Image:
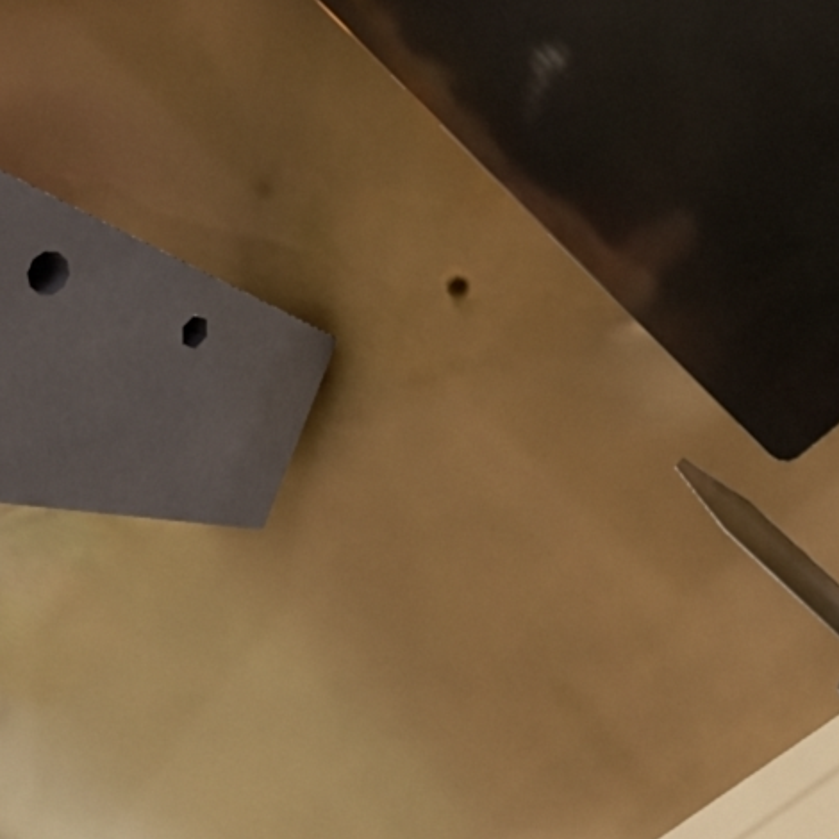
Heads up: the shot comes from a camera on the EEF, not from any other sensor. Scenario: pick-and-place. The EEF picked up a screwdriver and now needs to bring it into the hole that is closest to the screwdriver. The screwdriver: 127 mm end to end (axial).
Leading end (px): (679, 462)
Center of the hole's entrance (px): (48, 273)
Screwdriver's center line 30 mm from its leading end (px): (825, 597)
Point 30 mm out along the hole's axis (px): (220, 328)
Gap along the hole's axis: 102 mm
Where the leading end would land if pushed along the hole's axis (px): (89, 274)
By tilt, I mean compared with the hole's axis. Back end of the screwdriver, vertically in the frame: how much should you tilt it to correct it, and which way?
25°, up
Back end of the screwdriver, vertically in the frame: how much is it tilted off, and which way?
25°, down
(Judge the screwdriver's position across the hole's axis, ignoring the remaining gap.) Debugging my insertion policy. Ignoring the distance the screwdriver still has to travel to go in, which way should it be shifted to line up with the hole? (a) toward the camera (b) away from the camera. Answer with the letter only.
a
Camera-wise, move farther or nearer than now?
Nearer
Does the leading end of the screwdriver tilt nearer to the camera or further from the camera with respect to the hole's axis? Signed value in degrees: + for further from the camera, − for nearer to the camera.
-3
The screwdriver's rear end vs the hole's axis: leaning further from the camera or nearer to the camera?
Further
